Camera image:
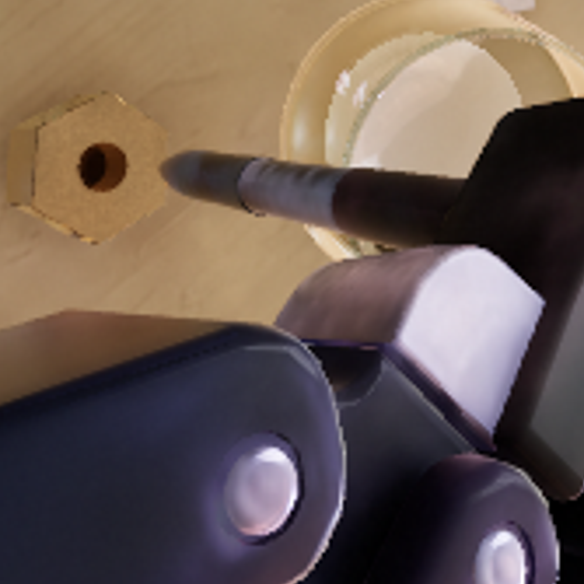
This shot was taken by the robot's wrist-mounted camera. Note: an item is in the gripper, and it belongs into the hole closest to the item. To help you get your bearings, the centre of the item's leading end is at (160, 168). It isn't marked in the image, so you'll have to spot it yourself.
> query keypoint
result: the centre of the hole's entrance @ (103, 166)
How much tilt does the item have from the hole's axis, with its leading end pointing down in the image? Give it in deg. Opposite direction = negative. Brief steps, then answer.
Leading end at (160, 168)
50 mm back along its center line: (262, 185)
If it were straight, that would be at (252, 173)
The difference has a component of 12.4 px down in the image
At about 6.03 px/mm, that's 12.4 / 6.03 = 2.1 mm
Its back end leans asin(2.1 / 50) = 2° that way, so its leading end points up in the image
Final answer: -2

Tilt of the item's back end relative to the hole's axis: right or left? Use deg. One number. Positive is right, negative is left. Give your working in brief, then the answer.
Leading end at (160, 168)
50 mm back along its center line: (262, 185)
If it were straight, that would be at (252, 173)
The difference has a component of 9.9 px right
At about 5.45 px/mm, that's 9.9 / 5.45 = 1.8 mm
Its back end leans asin(1.8 / 50) = 2° that way, so its leading end points left
Final answer: 2

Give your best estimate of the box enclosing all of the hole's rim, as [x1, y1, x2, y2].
[78, 142, 127, 191]

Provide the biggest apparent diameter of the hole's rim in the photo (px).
51 px

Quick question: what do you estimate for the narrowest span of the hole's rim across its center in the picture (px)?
48 px

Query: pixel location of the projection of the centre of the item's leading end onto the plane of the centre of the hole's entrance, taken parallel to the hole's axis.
(89, 164)

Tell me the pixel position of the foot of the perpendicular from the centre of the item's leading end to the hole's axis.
(177, 171)
